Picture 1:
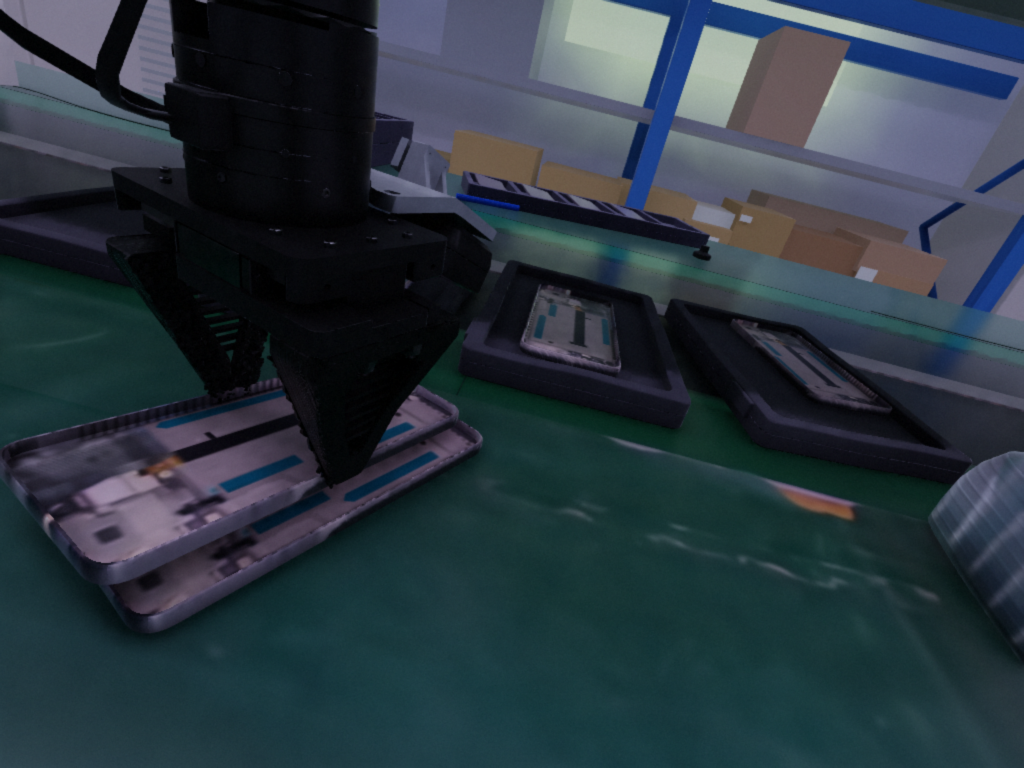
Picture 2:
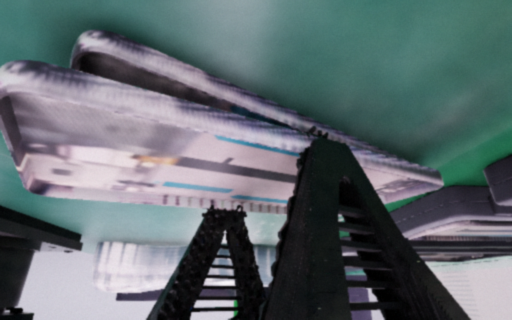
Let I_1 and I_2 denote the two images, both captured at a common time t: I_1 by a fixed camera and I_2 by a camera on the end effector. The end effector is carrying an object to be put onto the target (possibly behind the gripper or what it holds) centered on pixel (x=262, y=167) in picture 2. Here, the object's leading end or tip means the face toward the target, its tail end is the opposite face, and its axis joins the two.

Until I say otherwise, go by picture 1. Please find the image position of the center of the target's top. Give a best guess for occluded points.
(310, 459)
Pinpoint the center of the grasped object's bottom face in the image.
(280, 440)
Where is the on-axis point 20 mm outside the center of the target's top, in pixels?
(312, 422)
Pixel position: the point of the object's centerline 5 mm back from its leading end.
(281, 430)
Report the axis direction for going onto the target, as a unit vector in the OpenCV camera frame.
[-0.22, 0.86, 0.46]
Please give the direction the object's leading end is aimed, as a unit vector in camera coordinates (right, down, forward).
[-0.24, 0.88, 0.41]
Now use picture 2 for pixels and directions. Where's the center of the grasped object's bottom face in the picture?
(261, 172)
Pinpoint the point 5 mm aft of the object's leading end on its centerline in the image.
(261, 183)
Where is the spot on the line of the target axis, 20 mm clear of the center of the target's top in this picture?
(263, 206)
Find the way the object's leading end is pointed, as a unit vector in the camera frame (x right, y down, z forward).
[-0.06, -0.92, 0.39]
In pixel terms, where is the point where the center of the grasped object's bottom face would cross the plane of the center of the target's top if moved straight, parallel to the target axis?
(260, 156)
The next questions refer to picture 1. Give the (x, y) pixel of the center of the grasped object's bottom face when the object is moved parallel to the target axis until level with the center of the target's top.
(280, 455)
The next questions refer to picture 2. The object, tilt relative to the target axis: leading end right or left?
Left
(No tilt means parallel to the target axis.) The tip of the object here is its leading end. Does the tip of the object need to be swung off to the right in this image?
Yes.
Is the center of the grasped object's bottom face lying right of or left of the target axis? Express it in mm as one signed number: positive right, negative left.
-1
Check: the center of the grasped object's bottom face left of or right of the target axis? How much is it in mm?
1 mm left
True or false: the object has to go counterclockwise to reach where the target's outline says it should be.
False.
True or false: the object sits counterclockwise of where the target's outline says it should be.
True.
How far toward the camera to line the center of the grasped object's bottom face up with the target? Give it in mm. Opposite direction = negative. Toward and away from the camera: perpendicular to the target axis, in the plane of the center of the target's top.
-13
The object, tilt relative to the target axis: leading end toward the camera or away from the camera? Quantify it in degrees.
1.4° toward
